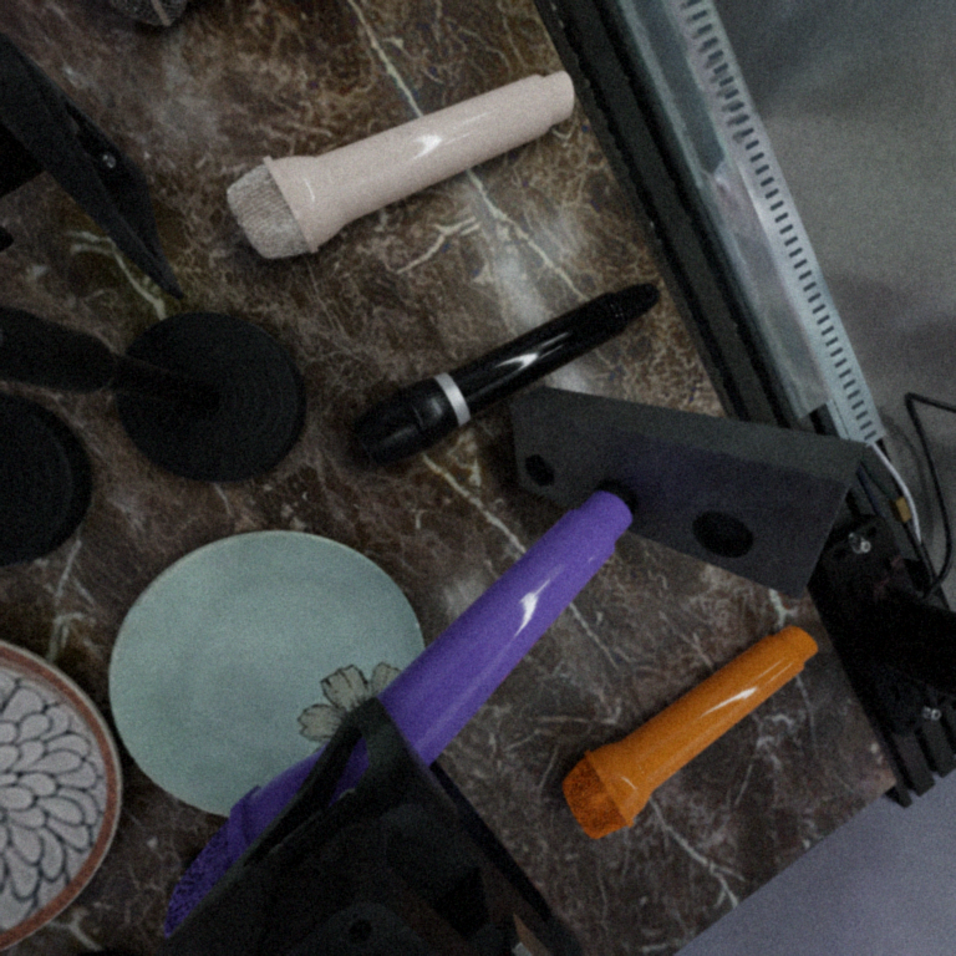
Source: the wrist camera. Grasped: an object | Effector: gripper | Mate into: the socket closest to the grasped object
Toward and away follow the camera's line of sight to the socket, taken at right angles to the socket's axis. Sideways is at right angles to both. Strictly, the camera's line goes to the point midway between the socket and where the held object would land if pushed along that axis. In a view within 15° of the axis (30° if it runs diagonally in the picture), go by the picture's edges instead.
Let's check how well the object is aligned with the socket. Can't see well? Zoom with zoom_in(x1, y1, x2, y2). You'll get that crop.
zoom_in(490, 450, 690, 650)
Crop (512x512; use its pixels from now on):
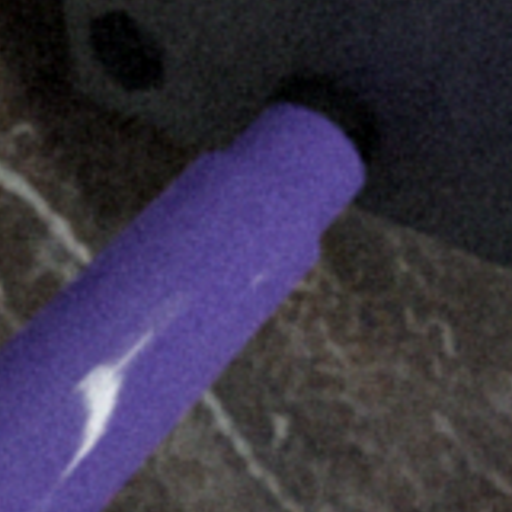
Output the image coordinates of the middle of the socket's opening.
(322, 121)
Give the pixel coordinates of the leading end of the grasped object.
(313, 147)
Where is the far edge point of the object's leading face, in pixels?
(291, 168)
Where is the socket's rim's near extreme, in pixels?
(354, 89)
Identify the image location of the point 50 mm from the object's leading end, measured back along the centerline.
(163, 305)
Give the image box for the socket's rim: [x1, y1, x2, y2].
[269, 69, 379, 171]
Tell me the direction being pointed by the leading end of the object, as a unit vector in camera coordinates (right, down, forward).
[0.72, -0.59, 0.37]
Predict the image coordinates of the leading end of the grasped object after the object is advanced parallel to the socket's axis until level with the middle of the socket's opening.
(332, 129)
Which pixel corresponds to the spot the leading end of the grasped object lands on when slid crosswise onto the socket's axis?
(303, 139)
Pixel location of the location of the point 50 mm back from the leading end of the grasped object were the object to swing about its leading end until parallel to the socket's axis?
(176, 284)
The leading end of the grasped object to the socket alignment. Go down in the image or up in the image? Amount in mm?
Up, 3 mm
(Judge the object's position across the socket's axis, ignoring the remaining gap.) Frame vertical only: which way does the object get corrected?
Toward the top
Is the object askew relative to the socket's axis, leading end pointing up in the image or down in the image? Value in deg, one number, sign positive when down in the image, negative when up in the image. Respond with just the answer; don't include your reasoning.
-1
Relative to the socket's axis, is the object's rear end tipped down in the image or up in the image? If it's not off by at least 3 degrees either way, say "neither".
neither
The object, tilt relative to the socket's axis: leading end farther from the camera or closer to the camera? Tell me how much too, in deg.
Closer, 12 degrees
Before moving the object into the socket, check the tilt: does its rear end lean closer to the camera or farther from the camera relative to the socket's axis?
Farther
